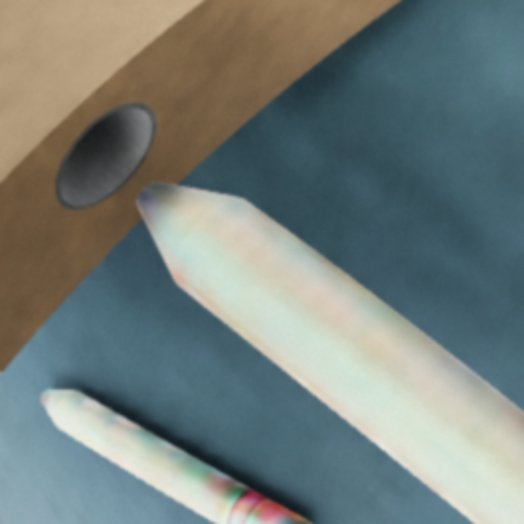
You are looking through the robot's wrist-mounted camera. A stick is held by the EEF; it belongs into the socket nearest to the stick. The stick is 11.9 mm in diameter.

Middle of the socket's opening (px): (106, 157)
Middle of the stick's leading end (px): (147, 194)
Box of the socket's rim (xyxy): [60, 108, 151, 205]
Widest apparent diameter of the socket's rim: 119 px
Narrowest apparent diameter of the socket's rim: 61 px
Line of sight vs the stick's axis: 56.4 degrees
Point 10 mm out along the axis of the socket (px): (160, 204)
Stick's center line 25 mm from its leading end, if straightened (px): (296, 326)
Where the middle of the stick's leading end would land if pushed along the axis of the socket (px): (114, 165)

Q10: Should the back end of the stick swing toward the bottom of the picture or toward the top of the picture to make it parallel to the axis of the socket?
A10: Down

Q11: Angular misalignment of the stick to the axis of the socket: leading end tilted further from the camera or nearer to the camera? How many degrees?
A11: 4.3 degrees further

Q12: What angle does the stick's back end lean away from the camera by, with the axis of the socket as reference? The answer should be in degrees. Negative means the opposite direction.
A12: -4.3

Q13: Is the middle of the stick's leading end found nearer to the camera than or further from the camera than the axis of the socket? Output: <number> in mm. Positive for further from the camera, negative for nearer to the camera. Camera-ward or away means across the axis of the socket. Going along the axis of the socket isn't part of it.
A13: 2

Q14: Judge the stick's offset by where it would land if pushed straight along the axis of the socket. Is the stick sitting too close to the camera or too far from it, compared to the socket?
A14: Too far
